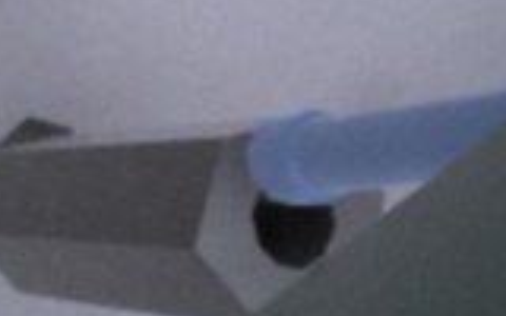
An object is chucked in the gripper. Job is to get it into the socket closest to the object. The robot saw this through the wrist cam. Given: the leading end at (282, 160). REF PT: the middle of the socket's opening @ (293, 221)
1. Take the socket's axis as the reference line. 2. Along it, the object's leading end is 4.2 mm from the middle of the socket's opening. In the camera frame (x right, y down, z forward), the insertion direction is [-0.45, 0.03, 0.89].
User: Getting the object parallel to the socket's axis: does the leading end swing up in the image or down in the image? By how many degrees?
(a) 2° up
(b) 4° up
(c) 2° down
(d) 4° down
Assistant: a
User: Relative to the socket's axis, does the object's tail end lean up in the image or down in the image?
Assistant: up
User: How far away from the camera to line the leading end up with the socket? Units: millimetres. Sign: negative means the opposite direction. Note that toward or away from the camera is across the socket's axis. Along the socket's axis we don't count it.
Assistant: 3
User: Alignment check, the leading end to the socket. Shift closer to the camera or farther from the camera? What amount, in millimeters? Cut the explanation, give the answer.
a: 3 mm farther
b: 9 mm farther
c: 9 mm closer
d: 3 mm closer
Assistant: a
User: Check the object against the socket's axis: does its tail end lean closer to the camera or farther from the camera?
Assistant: closer
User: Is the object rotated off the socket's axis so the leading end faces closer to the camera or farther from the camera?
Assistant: farther
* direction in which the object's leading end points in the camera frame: [-0.36, 0.07, 0.93]
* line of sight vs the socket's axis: 29°
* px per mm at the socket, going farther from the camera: 10.4
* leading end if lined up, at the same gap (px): (317, 222)
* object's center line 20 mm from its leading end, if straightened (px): (416, 155)
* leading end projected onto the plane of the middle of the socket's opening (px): (258, 161)
